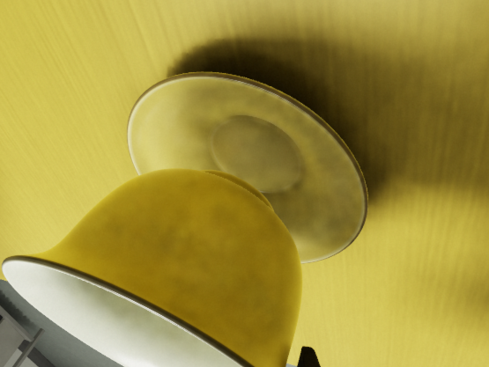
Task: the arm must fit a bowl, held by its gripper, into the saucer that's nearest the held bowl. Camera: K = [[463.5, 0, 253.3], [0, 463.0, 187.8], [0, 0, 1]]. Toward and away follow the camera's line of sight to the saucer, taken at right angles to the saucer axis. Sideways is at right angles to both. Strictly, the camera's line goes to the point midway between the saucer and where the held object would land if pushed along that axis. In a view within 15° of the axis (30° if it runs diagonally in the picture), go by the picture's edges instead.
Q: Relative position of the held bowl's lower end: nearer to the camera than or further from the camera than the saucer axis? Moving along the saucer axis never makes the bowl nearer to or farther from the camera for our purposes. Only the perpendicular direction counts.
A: Nearer
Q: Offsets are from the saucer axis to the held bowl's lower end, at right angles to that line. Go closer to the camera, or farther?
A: Farther.
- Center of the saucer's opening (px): x=239, y=185
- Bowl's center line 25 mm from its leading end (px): x=198, y=262
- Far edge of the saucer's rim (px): x=209, y=240
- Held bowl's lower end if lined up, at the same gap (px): x=224, y=212
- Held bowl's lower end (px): x=231, y=202
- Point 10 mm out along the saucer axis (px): x=228, y=204
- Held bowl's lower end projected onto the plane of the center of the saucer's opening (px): x=245, y=174
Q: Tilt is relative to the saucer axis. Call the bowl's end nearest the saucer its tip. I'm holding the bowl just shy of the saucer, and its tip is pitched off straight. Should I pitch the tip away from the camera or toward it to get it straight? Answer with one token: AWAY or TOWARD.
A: AWAY
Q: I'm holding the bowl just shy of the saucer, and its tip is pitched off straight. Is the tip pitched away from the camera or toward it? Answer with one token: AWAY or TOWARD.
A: TOWARD
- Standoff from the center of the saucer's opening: 14 mm
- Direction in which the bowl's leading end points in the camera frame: [0.39, -0.75, 0.53]
